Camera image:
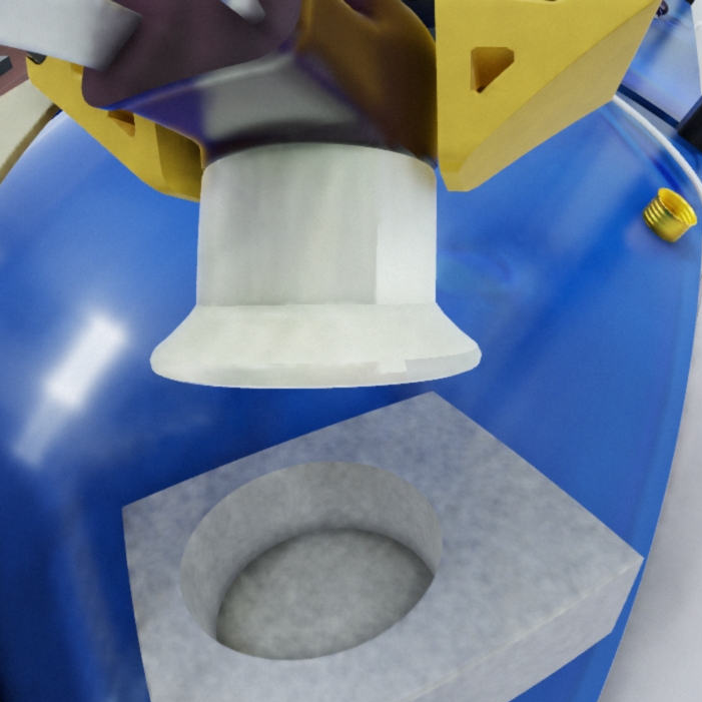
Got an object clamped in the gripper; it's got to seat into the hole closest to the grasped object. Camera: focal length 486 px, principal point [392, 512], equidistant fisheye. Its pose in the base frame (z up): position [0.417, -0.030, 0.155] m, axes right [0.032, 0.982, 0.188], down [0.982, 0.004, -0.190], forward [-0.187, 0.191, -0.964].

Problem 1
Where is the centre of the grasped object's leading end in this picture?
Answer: [315, 353]

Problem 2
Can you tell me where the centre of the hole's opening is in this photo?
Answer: [305, 542]

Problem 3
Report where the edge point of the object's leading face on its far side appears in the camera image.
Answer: [300, 334]

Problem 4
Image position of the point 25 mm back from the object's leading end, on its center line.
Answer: [318, 189]

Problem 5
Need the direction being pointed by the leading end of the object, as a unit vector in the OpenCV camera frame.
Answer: [-0.04, 0.88, 0.47]

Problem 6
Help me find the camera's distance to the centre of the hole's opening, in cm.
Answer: 9.0 cm

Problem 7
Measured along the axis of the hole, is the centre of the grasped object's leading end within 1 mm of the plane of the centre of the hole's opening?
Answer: no

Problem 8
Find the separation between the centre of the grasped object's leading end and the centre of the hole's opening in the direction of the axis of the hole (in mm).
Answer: 34 mm

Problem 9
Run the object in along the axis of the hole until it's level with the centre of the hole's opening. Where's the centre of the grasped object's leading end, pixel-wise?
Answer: [345, 516]

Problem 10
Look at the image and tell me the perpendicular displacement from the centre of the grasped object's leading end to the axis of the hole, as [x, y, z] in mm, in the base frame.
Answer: [5.2, -7.6, 2.0]

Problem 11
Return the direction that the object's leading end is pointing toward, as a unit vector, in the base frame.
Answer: [0.78, 0.05, -0.62]

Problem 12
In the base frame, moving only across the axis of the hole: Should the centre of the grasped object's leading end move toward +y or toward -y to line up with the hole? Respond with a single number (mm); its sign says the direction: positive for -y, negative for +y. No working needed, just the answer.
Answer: 8

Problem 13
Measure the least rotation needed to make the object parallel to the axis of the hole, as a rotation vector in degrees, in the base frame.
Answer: [5, 13, 8]

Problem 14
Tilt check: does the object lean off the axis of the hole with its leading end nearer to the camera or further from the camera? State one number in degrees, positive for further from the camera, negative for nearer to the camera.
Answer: -13

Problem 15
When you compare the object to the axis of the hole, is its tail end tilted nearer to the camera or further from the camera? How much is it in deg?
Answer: further, 13°

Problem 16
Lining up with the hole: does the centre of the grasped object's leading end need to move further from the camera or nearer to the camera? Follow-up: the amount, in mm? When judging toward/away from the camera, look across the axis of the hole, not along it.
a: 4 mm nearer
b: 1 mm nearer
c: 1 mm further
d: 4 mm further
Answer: a

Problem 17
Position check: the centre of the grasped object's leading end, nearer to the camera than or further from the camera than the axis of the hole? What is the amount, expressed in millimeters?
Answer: further, 4 mm

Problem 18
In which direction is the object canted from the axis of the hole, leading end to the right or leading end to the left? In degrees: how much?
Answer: left, 10°

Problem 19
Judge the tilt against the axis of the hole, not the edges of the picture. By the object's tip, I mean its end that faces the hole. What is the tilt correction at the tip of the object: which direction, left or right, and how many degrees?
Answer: Right, 10°

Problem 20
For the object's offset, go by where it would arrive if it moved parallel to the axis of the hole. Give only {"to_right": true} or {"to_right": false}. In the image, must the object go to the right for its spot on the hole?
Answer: {"to_right": false}
